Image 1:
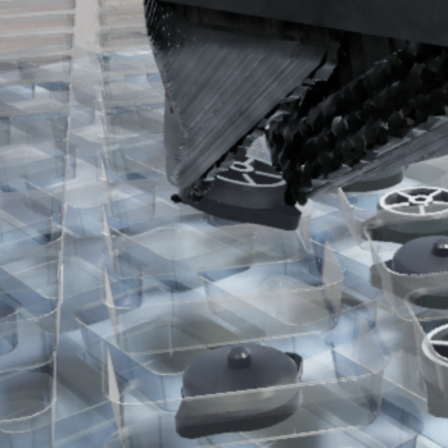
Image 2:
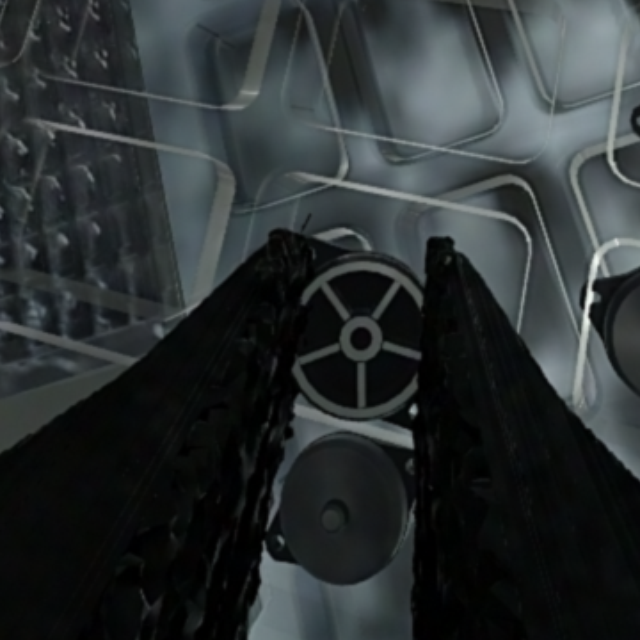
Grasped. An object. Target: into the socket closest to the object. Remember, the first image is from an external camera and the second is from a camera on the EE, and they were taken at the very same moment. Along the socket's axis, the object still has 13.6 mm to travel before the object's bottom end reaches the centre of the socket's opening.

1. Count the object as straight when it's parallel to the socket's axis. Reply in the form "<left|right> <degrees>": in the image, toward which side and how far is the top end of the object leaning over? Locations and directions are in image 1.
right 16.2

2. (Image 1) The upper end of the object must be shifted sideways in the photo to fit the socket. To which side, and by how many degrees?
Left, 16.2°

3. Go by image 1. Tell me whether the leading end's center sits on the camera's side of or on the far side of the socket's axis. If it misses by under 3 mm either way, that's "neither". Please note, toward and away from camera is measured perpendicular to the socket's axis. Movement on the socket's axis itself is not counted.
camera's side

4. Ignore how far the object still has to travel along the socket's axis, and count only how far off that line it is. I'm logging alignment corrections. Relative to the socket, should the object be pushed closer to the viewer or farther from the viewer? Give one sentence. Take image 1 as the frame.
It should be pushed farther from the viewer.

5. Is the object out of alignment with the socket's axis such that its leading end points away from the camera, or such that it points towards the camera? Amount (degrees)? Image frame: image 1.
towards, 0.6 deg
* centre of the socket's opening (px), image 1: (220, 265)
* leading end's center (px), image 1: (231, 202)
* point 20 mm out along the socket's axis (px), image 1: (212, 160)
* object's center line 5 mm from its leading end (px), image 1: (238, 175)
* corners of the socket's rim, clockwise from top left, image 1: (102, 250), (322, 226), (349, 281), (104, 309)
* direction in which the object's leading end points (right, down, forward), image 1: [-0.23, 0.92, 0.32]
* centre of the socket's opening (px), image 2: (378, 281)
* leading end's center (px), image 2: (361, 328)
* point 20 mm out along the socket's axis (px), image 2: (335, 291)
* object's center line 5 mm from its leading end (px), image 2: (361, 336)
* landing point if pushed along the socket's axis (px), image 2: (388, 317)
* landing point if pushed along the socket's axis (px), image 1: (237, 273)

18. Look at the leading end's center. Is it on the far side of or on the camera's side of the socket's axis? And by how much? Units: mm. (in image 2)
0 mm
